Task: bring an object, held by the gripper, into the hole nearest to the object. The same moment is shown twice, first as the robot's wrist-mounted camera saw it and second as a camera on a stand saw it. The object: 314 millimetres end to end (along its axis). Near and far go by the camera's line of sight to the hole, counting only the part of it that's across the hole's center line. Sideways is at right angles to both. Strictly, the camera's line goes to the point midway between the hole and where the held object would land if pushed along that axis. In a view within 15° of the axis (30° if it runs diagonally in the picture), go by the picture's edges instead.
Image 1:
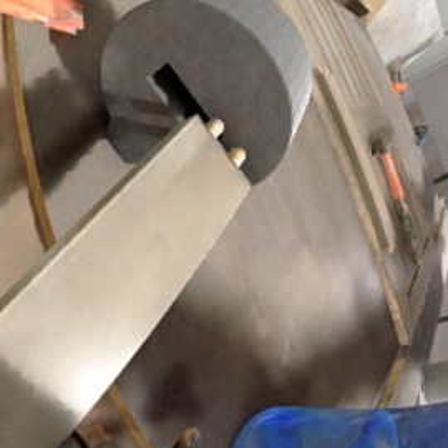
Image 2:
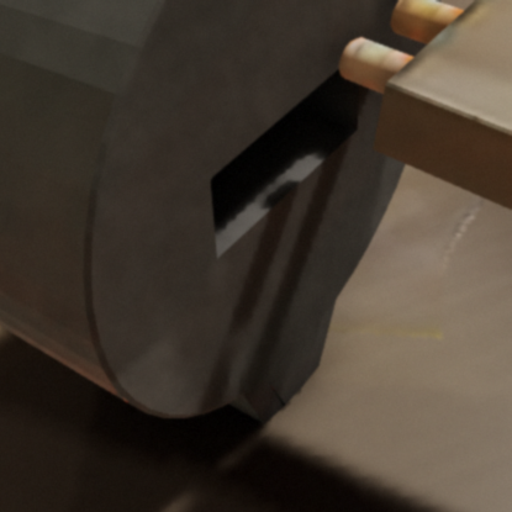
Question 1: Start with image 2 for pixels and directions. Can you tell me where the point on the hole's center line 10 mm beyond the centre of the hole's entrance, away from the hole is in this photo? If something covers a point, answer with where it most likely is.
(334, 167)
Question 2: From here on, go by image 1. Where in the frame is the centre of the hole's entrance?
(183, 107)
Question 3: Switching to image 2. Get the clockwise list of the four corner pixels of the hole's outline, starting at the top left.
(210, 178), (360, 50), (357, 129), (217, 258)
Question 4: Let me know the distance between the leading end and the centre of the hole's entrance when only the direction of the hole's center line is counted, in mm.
2.4
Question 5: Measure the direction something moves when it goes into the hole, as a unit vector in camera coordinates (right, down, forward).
[-0.70, -0.37, 0.61]
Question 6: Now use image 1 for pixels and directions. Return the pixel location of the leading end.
(228, 138)
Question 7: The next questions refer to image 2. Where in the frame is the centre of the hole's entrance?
(290, 152)
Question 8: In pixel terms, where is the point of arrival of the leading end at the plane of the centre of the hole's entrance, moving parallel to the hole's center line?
(363, 30)
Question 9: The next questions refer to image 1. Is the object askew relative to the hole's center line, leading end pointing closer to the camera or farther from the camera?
Closer
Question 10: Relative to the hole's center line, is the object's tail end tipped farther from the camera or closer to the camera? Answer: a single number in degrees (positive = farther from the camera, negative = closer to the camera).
7
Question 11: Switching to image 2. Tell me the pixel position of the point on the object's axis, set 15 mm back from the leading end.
(443, 58)
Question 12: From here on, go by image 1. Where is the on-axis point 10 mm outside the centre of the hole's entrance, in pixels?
(174, 116)
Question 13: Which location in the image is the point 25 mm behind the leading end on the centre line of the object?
(204, 168)
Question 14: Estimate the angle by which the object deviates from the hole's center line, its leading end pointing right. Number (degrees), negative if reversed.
1
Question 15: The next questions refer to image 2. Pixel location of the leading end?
(374, 33)
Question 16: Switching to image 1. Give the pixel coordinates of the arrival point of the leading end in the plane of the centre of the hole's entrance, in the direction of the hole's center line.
(230, 136)
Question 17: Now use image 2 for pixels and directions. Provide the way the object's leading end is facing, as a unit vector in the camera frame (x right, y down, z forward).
[-0.72, -0.45, 0.52]
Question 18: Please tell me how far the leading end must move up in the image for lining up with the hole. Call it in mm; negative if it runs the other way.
-27.0
